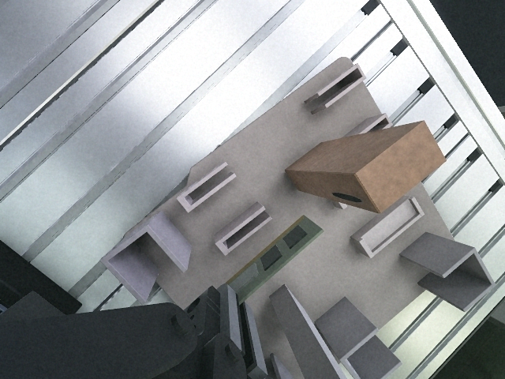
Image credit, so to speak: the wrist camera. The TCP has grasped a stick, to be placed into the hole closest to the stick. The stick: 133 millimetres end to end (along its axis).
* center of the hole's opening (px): (345,197)
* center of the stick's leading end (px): (313,221)
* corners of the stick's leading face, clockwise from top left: (303,214), (322,228), (324,231), (305,216)
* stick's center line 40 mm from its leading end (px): (247,279)
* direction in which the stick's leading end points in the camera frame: [0.75, -0.66, -0.01]
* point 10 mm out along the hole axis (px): (329,209)
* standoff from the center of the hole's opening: 20.4 mm
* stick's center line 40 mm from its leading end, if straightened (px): (242,276)
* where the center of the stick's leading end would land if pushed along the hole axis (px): (347,195)
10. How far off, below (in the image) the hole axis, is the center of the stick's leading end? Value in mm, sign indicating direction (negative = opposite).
-0.1
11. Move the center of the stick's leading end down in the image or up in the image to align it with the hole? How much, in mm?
down, 0.1 mm
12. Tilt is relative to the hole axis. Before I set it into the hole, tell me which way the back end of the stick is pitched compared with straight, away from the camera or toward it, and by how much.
Away from the camera by 5.6°
